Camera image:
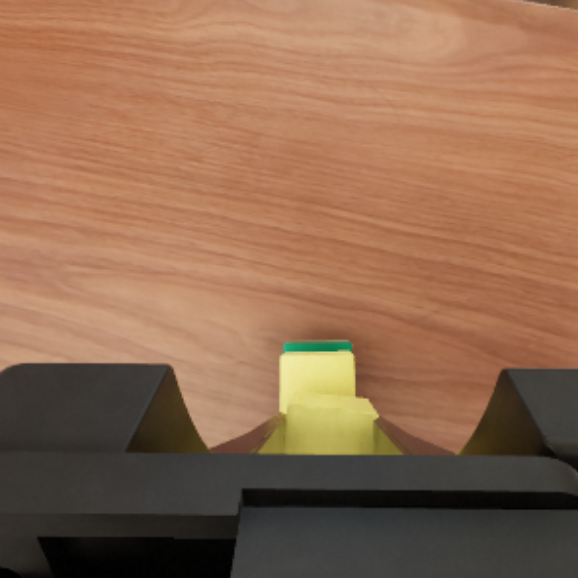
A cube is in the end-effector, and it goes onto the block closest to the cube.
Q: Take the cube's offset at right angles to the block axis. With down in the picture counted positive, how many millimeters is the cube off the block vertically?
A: -1.0 mm

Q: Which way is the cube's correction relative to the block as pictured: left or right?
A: Left

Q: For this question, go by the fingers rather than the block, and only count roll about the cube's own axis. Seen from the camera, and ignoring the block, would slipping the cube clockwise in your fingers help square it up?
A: No

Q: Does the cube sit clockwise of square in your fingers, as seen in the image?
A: Yes

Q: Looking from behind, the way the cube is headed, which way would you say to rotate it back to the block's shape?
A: Counterclockwise.

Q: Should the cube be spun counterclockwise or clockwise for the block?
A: Counterclockwise
